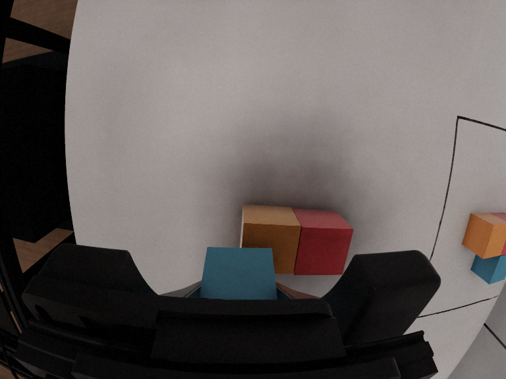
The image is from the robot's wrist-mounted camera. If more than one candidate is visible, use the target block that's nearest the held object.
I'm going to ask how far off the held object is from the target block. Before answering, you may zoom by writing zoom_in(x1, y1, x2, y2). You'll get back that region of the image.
zoom_in(150, 180, 330, 360)
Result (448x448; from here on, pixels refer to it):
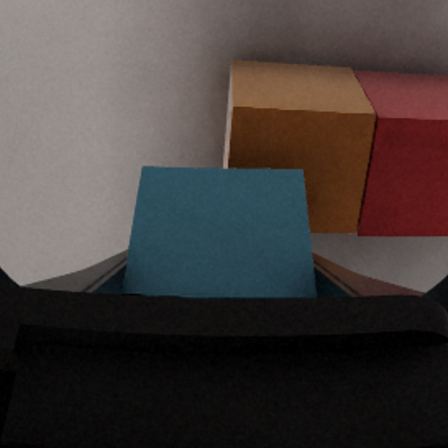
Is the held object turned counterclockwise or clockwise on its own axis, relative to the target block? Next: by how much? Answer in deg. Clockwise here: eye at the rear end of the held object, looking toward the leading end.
counterclockwise, 4 degrees
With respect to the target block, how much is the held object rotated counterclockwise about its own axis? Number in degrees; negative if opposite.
+4
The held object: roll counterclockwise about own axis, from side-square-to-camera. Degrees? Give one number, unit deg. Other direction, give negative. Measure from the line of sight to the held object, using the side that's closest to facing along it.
+1
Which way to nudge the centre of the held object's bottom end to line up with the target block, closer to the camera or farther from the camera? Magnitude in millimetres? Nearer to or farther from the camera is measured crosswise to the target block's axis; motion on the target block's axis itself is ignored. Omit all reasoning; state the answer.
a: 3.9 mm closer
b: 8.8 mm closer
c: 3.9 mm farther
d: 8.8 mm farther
a
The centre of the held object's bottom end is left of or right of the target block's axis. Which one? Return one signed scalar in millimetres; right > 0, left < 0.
-21.8
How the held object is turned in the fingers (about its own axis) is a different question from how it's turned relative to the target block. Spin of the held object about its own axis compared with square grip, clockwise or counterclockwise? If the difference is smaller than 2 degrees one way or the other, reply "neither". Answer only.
neither
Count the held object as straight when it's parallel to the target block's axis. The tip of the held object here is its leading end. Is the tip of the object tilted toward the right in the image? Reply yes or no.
yes
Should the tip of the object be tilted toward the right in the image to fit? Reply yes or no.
no
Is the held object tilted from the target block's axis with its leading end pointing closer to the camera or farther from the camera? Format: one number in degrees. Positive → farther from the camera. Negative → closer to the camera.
-14
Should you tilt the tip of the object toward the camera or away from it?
away
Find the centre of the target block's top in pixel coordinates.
[297, 174]
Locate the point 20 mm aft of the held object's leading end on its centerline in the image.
[220, 281]
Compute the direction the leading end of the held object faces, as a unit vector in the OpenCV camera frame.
[-0.02, -0.49, 0.87]
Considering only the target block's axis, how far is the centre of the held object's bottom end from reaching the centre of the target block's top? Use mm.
15.3 mm
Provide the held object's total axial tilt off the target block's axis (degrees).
14 degrees
